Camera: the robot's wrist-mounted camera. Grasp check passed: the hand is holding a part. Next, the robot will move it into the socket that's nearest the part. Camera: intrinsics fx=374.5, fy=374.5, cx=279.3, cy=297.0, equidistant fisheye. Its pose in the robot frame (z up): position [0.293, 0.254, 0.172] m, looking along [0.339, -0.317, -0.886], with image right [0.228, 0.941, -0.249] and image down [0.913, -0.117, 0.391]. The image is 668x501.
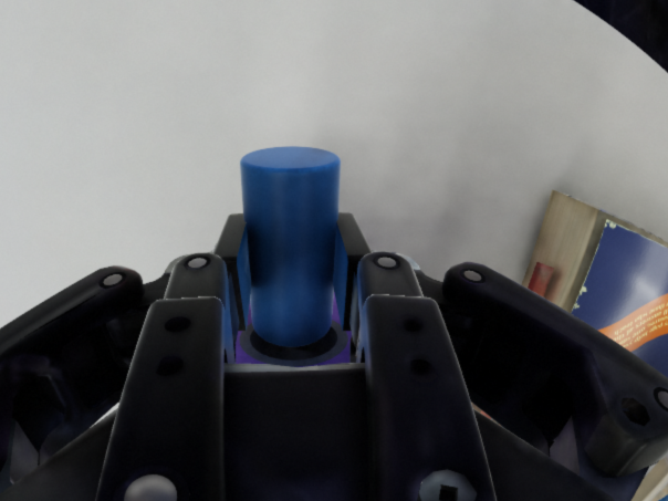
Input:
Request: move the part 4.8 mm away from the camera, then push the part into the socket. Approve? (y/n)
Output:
No. That move goes the wrong way. Tilt the part's rear end 12 deg away from the camera, pivoting on its leading end. Move the part 4.8 mm toward the camera. Then slide it straight in.

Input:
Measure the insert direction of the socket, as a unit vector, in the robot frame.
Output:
[0.98, -0.21, 0.00]

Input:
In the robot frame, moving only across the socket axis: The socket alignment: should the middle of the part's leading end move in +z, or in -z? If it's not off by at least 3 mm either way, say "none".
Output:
+z

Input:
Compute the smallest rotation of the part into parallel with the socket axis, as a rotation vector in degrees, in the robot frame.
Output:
[-2, -11, 3]

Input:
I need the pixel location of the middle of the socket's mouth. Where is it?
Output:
(293, 336)

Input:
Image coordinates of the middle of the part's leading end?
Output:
(291, 321)

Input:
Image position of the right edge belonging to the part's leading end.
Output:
(331, 320)

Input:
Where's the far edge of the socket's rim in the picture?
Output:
(293, 316)

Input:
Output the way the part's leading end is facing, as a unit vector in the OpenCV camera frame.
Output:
[0.02, 0.81, 0.58]

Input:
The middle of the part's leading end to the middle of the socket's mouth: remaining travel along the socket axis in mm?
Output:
3.6 mm

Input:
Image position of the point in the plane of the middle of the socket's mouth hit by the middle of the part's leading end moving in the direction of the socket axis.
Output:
(292, 329)

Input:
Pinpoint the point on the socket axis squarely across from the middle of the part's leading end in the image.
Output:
(293, 327)

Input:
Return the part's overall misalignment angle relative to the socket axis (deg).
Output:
12 deg
